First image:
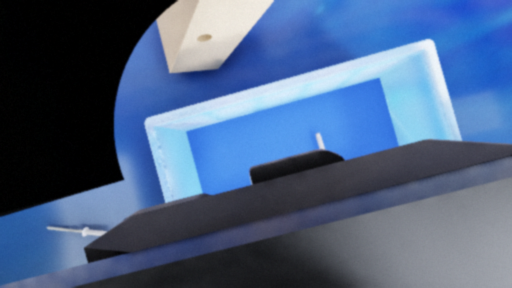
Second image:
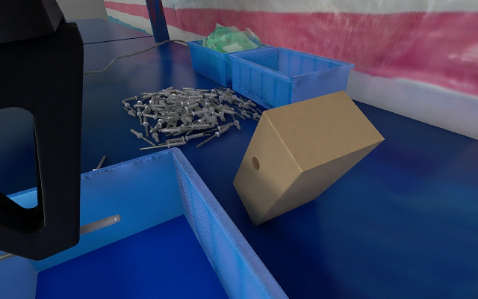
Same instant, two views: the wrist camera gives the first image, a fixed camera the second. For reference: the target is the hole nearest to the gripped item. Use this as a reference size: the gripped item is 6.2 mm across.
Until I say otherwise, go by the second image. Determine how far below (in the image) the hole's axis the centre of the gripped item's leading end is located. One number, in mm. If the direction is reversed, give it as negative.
2.7

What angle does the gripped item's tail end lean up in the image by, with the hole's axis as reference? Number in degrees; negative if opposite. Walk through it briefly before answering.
Leading end at x=121, y=217
30 mm back along its center line: x=34, y=246
If it were straight, that would be at x=35, y=247
The difference has a component of 1.3 px up in the image
At about 2.74 px/mm, that's 1.3 / 2.74 = 0.5 mm
Its tail end leans asin(0.5 / 30) = 1° that way, so its leading end points down in the image
Final answer: 1

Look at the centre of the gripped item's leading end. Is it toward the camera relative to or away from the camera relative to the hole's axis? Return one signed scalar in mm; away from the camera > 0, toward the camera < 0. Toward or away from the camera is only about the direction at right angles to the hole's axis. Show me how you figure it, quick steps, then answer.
The second image: leading end at x=121, y=217, hole at x=255, y=163
The first image: leading end at x=251, y=170, hole at x=204, y=38
Let g be the gap along the axis, d the offset away from the second image's camera, and s the offset downward in the second image
s ≈ 2.7 mm
In the second image it looks 59.8 mm out along the axis: 0.9 g + 0.43 d = 59.8
In the first image it looks 6.4 mm across the axis (right is positive): -0.69 d + 0.73 s = 6.4
Solving: g = 69.5 mm, d = -6.4 mm
Final answer: -6.4
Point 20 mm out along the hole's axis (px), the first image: x=214, y=77
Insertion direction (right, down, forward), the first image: [-0.25, -0.97, 0.01]
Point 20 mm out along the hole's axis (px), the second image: x=222, y=175
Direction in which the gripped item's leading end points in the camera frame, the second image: [0.88, -0.26, 0.40]
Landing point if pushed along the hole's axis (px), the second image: x=262, y=166
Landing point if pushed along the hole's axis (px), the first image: x=216, y=32
